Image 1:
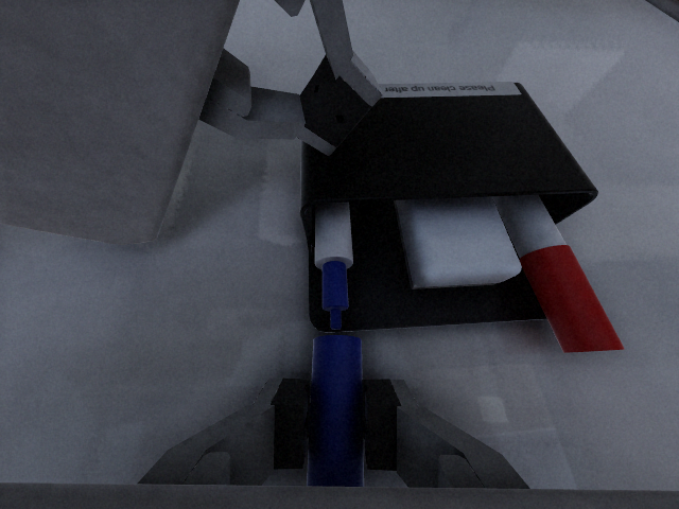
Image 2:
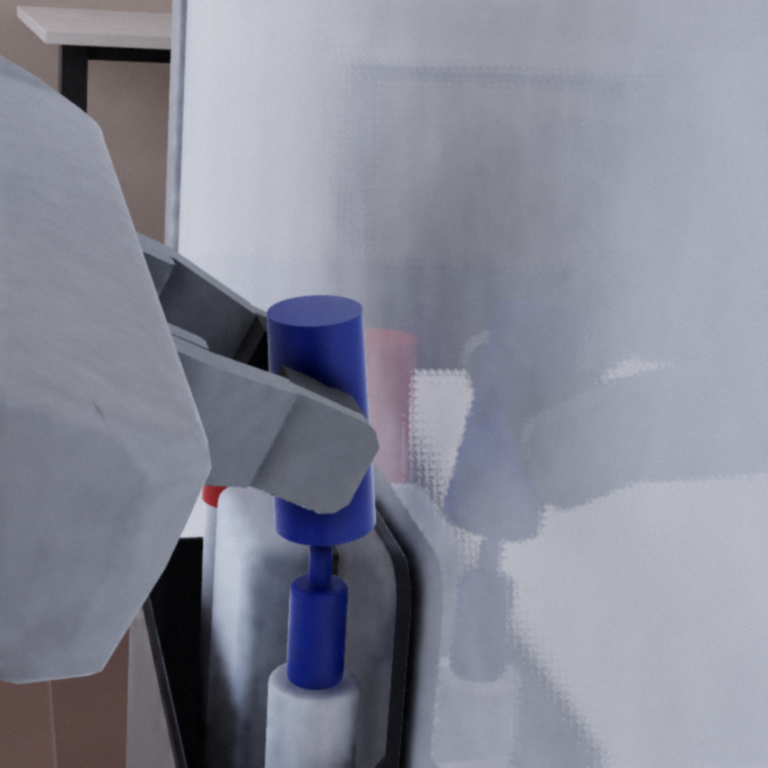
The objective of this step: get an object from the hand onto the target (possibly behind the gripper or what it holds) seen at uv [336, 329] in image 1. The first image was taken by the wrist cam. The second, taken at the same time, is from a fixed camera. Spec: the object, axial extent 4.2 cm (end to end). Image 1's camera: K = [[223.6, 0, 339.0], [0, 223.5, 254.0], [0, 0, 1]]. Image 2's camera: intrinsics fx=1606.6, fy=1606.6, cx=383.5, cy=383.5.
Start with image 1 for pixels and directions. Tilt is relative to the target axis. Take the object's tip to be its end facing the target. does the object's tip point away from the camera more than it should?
yes
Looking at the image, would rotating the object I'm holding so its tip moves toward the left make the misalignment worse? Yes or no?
No
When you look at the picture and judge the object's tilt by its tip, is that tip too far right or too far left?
The tip is too far right.
